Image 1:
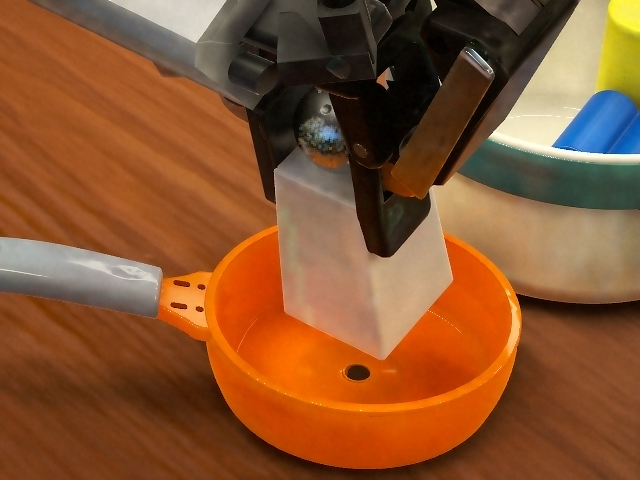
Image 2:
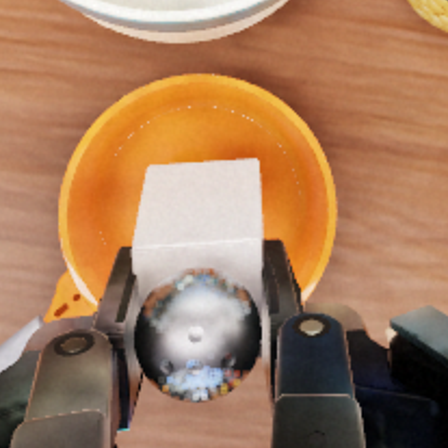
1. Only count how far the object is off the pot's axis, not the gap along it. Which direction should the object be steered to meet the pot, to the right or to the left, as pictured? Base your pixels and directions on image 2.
It should be steered to the left.
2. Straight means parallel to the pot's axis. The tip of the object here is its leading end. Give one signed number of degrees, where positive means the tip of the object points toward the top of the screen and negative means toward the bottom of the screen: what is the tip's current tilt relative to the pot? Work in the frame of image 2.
14
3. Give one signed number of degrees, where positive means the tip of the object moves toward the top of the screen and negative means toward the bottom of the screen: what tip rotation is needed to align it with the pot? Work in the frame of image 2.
-14
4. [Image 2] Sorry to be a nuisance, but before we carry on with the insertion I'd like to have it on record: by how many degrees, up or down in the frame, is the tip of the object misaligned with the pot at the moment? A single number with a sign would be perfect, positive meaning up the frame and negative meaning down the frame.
+14°
